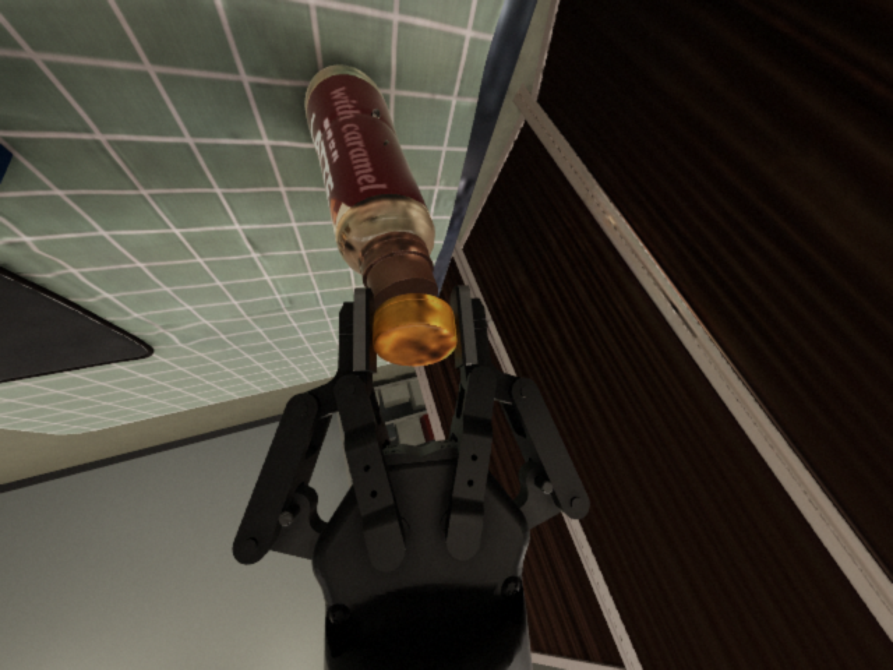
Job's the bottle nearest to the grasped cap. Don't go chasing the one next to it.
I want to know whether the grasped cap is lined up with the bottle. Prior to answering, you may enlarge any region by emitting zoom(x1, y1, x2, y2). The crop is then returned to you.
zoom(340, 230, 490, 380)
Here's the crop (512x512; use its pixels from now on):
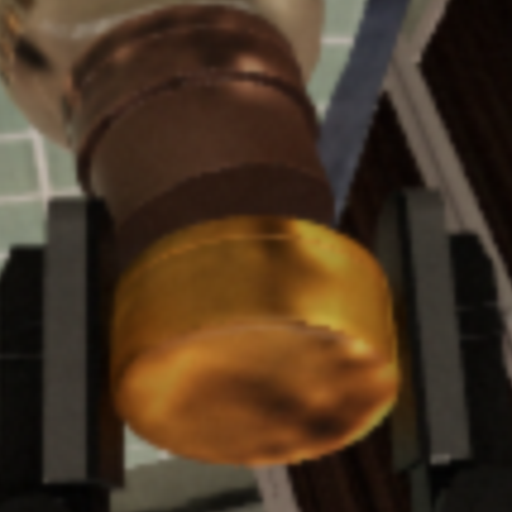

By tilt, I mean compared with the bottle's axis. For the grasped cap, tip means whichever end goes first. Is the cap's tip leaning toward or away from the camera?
It's leaning away from the camera.

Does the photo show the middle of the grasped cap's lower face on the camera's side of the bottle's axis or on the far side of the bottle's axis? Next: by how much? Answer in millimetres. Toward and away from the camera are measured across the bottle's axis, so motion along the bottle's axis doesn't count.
0.2 mm to the camera's side

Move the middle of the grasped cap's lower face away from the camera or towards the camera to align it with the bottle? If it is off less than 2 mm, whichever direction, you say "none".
none
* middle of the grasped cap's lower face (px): (254, 307)
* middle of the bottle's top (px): (227, 237)
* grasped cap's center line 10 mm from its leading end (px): (257, 365)
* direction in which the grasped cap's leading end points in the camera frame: [-0.11, -0.83, 0.55]
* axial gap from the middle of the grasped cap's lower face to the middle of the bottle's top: 12.7 mm
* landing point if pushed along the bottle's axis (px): (231, 235)
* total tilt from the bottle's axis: 16°
